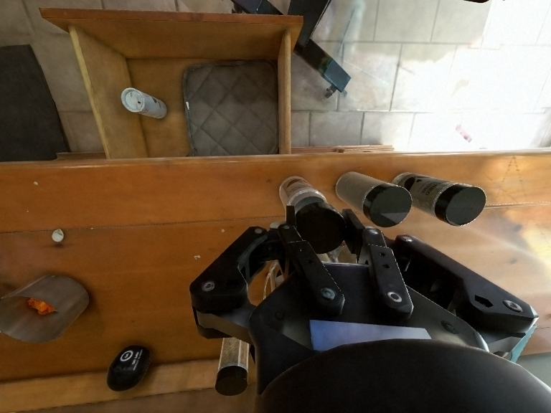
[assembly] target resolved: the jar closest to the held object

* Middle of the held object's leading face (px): (317, 225)
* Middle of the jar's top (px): (310, 214)
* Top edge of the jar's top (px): (312, 194)
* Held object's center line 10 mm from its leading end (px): (319, 231)
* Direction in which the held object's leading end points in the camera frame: [0.05, -0.40, 0.91]
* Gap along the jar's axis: 19 mm
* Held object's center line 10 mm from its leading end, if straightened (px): (320, 230)
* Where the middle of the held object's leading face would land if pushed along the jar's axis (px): (311, 216)

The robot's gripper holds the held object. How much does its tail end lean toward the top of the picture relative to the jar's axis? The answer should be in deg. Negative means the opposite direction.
-4

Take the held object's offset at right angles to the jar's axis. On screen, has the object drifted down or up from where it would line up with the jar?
Down

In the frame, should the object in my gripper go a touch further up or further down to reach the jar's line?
up

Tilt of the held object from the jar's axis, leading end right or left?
Right
